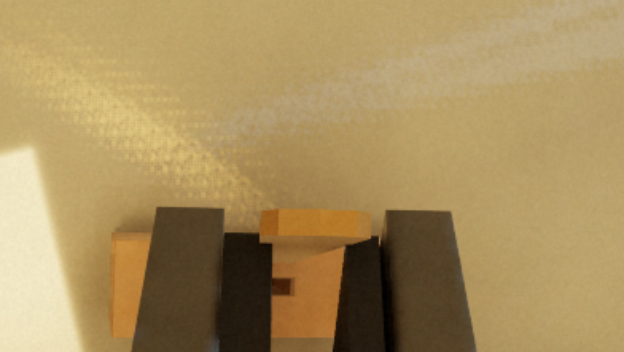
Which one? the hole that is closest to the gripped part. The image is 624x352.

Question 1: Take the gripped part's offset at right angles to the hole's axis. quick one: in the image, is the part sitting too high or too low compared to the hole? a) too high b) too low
a

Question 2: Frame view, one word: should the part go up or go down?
down

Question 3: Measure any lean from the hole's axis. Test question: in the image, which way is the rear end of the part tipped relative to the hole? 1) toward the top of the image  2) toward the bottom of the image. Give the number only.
1

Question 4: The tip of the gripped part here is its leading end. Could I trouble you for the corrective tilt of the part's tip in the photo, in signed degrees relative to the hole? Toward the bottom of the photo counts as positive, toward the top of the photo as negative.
-4°

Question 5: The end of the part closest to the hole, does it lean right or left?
It leans right.

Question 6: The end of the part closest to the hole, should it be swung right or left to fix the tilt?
It should be swung left.

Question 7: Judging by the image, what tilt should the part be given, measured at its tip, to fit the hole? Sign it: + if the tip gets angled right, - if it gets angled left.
-7°
